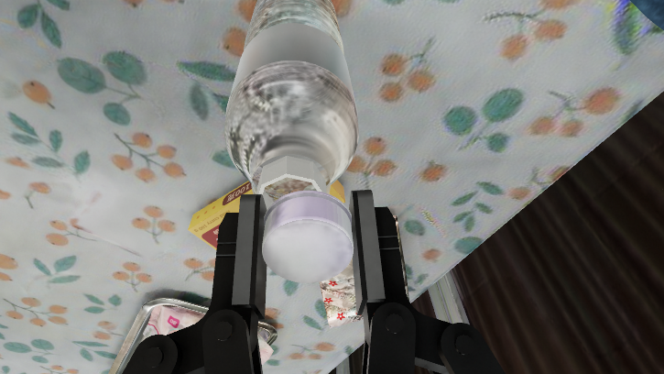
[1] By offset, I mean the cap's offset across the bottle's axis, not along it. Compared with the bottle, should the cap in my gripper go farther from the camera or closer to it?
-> It should go closer to the camera.

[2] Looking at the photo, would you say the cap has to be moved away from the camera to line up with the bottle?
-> No

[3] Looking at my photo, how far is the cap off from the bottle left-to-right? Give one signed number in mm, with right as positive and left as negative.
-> +6 mm

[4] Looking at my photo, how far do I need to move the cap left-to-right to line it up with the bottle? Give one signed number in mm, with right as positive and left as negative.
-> -6 mm

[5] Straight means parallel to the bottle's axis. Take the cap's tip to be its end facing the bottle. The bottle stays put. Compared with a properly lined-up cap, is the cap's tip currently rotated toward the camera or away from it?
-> The tip is rotated 3° away from the camera.

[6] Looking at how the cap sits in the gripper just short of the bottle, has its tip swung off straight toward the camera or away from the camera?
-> Its tip has swung 3° away from the camera.

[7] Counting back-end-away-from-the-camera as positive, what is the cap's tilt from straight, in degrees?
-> -3 degrees
